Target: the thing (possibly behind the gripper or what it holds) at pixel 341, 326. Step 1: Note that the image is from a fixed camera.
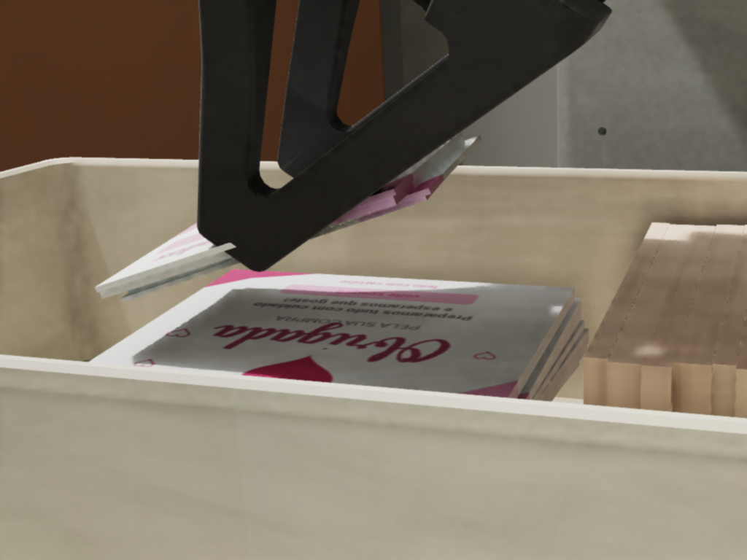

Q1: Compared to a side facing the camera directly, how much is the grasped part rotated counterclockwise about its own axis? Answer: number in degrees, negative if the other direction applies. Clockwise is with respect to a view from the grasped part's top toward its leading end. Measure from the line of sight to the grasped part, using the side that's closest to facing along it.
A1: -26
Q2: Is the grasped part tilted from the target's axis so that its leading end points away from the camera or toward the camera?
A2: toward
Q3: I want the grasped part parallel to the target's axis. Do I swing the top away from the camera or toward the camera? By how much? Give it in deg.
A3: toward, 6 deg
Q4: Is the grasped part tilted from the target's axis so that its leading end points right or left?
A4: right
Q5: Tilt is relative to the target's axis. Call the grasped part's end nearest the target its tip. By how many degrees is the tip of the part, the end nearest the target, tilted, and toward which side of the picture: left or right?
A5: 18° to the right
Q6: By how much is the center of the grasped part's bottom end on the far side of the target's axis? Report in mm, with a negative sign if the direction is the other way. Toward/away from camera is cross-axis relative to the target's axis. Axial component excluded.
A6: 3
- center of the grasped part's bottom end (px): x=309, y=219
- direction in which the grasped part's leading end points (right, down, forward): [0.37, 0.91, 0.20]
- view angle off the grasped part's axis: 82 deg
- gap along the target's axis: 22 mm
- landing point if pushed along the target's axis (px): x=316, y=323
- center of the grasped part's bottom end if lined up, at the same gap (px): x=335, y=222
